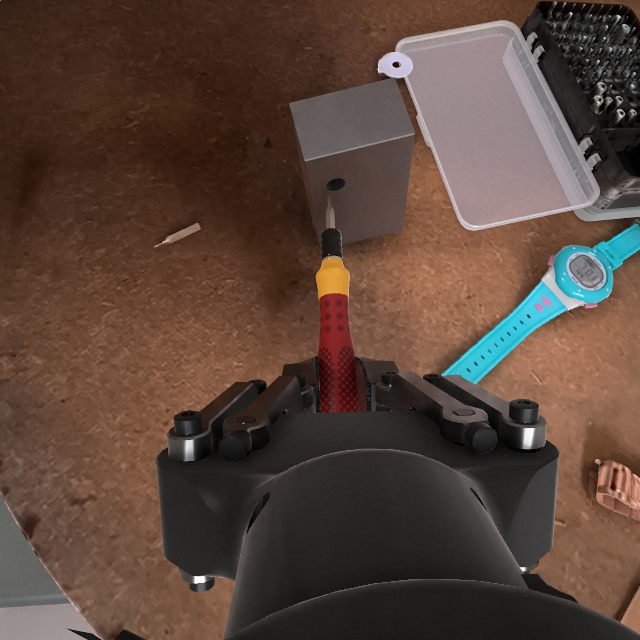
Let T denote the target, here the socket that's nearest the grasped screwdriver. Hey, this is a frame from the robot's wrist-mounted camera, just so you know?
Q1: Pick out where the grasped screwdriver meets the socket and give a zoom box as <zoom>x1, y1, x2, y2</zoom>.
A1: <zoom>300, 160, 400, 260</zoom>
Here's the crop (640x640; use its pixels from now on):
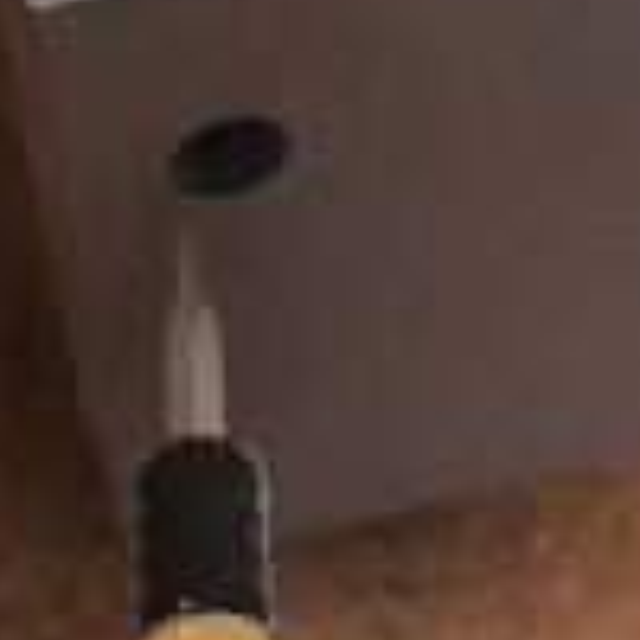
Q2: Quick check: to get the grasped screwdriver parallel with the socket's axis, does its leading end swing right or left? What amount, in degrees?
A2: Left, 11 degrees
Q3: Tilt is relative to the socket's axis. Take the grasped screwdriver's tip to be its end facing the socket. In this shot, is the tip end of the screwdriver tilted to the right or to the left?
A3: It's tilted to the right.
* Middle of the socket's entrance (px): (228, 158)
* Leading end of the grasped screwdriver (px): (187, 229)
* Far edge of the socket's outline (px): (238, 193)
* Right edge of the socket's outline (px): (291, 139)
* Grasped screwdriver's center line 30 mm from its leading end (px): (202, 579)
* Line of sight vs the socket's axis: 56 degrees
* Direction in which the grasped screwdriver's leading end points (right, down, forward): [-0.03, -0.94, 0.35]
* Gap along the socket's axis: 6 mm
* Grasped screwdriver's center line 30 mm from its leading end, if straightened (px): (281, 567)
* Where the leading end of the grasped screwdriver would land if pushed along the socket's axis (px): (170, 169)
